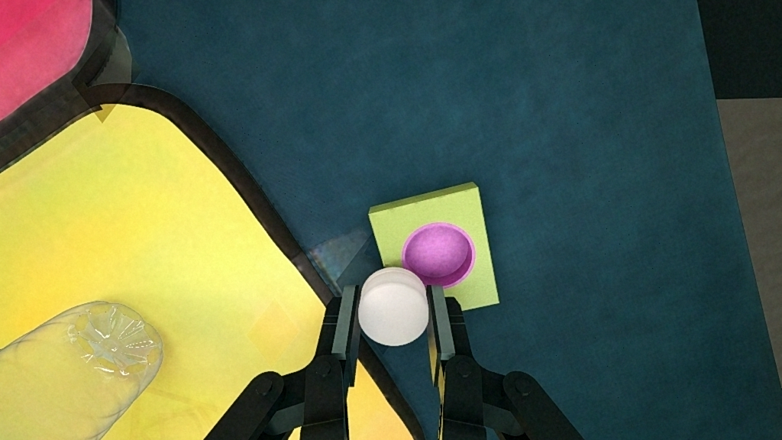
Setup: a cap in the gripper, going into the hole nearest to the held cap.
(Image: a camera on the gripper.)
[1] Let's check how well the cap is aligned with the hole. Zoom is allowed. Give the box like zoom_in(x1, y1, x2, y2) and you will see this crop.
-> zoom_in(250, 150, 520, 420)
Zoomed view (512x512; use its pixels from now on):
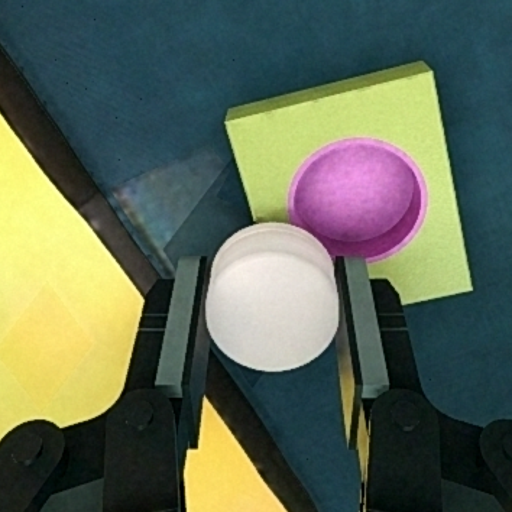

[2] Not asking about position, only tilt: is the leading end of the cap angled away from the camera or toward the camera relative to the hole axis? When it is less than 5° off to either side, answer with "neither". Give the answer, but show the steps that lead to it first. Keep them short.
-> If it were straight, the cap would be seen about 32° from end-on
It's seen about 29° from end-on
Its rear end leans 32 - 29 = 3° toward the camera, so its leading end points away from the camera
Answer: neither

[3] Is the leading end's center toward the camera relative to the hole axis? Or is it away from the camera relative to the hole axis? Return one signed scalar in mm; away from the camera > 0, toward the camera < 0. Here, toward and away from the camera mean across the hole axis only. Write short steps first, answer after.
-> Leading end at [272, 279], hole at [357, 203]
Gap along the axis ≈ 14.0 mm
Pushed straight in, it lands at [273, 251]
Its miss has a component of 39.5 px away from the camera
Scale that way ≈ 3.25 px/mm
Offset = 39.5 / 3.25 = 12.2 mm
Answer: 12.2

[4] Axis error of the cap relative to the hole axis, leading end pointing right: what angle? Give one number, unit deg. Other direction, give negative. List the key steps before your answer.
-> Leading end at [272, 279]
10 mm back along its center line: [272, 299]
If it were straight, that would be at [272, 301]
The difference has a component of 0.6 px right
At about 4.1 px/mm, that's 0.6 / 4.1 = 0.1 mm
Its rear end leans asin(0.1 / 10) = 1° that way, so its leading end points left
Answer: -1

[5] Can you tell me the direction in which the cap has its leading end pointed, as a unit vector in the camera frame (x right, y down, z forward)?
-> [0.01, -0.28, 0.96]

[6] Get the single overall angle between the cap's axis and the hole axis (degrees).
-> 3°
